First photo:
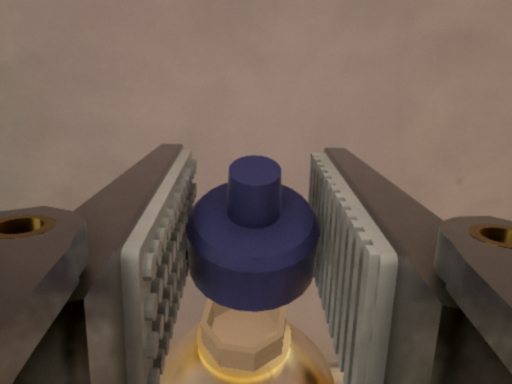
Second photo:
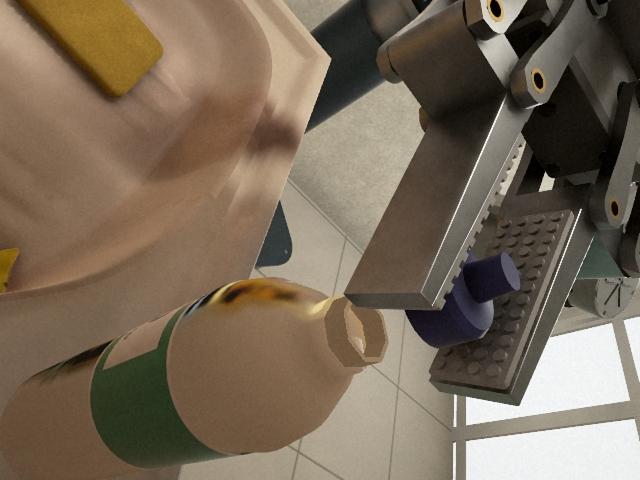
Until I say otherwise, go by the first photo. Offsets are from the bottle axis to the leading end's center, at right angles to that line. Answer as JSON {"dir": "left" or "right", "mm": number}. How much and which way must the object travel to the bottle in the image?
{"dir": "left", "mm": 1.5}
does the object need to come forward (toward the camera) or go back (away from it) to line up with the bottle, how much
back, 1.8 mm
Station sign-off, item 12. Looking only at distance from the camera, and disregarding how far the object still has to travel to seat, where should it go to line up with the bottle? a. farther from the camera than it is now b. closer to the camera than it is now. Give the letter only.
a
